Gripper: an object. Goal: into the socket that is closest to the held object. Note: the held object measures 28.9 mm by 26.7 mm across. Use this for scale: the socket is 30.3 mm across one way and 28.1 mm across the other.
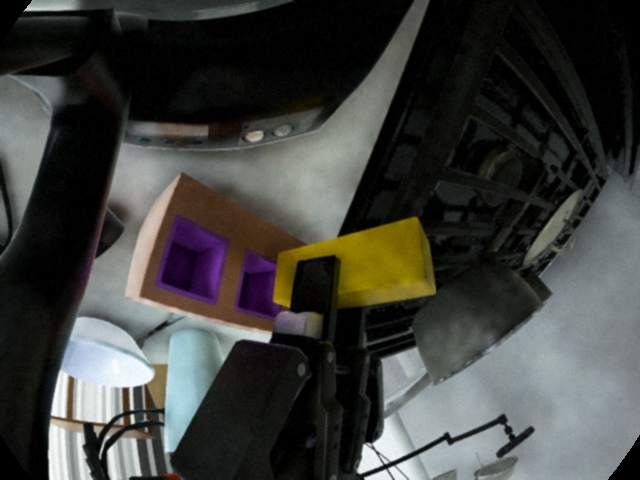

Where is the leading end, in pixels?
(290, 283)
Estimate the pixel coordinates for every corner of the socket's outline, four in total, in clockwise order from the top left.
(247, 252), (284, 268), (277, 317), (237, 307)
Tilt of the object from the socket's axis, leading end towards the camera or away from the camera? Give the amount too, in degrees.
7° towards
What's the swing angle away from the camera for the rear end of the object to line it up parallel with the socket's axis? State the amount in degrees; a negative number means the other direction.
-7
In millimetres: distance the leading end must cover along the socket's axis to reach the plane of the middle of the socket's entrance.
8 mm
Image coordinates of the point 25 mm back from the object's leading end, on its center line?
(326, 277)
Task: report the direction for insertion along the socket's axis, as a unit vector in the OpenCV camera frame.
[-0.78, 0.19, 0.60]
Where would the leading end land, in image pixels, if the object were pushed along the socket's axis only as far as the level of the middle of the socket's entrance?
(281, 284)
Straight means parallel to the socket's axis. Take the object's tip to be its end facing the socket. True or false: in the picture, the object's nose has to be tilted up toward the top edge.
True
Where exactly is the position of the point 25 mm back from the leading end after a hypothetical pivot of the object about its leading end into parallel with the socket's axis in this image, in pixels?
(324, 279)
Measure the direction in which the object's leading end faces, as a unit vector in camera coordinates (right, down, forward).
[-0.84, 0.23, 0.49]
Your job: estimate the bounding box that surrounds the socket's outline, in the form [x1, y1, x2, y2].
[237, 252, 284, 317]
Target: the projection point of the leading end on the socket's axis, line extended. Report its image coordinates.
(271, 285)
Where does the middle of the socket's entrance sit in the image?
(262, 286)
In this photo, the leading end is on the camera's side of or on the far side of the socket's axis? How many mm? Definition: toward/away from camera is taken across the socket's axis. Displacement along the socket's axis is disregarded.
14 mm to the far side
